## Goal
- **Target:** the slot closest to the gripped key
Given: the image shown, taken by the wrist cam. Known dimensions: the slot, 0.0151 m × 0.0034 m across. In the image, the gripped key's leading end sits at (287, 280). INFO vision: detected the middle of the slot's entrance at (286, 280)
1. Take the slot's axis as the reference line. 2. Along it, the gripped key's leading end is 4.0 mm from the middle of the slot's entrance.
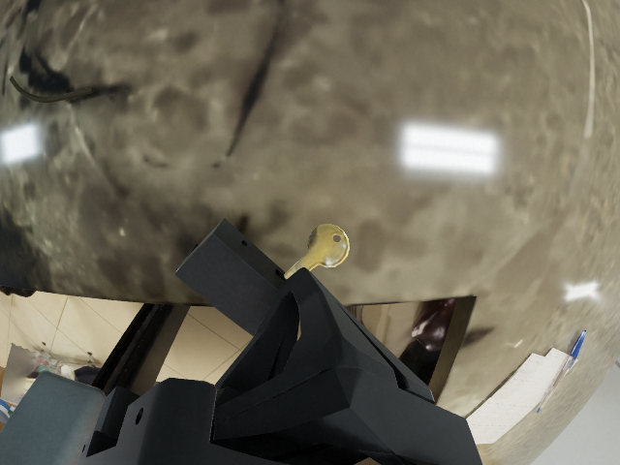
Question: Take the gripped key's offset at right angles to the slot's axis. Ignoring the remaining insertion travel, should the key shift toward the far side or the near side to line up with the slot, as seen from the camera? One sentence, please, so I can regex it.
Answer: It should shift toward the far side.
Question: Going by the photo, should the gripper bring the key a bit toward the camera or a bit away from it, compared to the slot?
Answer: A bit away from the camera, 5.2 mm.
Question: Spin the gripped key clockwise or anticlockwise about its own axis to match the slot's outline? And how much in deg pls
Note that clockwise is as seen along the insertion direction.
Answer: Anticlockwise, 19°
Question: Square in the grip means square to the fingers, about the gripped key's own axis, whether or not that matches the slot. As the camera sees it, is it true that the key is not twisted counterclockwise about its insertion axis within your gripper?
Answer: Yes
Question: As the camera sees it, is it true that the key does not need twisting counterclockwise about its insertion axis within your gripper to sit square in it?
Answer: No
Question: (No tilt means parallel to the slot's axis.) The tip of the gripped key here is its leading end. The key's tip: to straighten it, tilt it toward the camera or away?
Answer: Away, by 9°.
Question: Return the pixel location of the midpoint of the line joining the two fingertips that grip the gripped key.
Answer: (295, 276)
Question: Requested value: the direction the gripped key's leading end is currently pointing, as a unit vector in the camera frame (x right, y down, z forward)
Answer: [-0.71, 0.65, 0.27]
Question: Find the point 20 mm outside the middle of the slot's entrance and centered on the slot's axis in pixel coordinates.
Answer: (316, 259)
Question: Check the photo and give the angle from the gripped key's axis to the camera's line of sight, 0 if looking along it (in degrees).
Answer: 65°
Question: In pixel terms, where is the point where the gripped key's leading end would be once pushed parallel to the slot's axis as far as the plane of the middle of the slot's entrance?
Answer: (282, 284)
